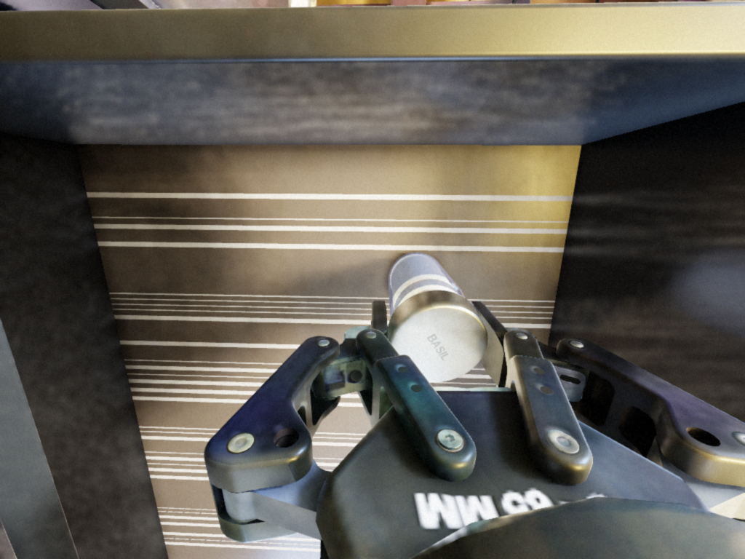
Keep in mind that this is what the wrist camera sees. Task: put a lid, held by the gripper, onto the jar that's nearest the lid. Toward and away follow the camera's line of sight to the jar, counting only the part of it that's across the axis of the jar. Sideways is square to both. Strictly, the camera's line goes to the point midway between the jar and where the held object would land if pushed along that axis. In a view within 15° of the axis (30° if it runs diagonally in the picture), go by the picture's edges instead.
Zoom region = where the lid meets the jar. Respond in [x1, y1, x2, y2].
[320, 240, 510, 430]
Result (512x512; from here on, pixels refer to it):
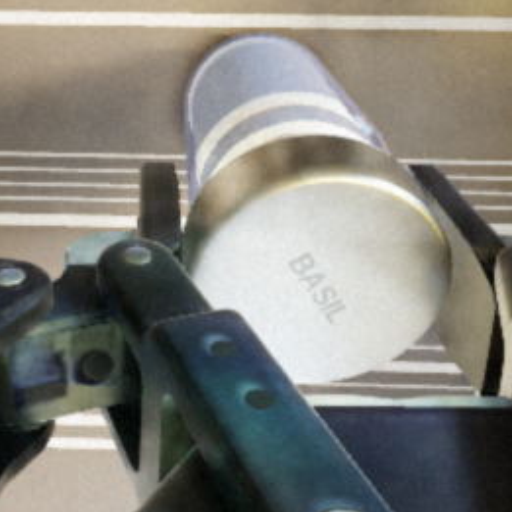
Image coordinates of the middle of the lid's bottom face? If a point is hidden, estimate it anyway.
(304, 239)
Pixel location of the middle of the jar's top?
(292, 195)
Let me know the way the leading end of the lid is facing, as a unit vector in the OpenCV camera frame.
[-0.02, -0.46, 0.89]
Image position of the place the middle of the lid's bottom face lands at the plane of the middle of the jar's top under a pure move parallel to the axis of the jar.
(286, 191)
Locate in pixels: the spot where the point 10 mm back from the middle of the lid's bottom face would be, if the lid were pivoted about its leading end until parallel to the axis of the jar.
(313, 263)
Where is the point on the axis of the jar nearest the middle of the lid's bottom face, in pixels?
(310, 243)
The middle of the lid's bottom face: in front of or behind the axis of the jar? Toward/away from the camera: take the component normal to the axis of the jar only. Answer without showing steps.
In front
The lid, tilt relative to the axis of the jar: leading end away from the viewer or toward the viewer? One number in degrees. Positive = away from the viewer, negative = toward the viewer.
-12.5
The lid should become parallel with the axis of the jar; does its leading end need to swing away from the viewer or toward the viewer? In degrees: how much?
12.5° away
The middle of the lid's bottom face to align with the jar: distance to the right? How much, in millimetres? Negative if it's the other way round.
+0.9
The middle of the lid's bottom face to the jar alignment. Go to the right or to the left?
Right
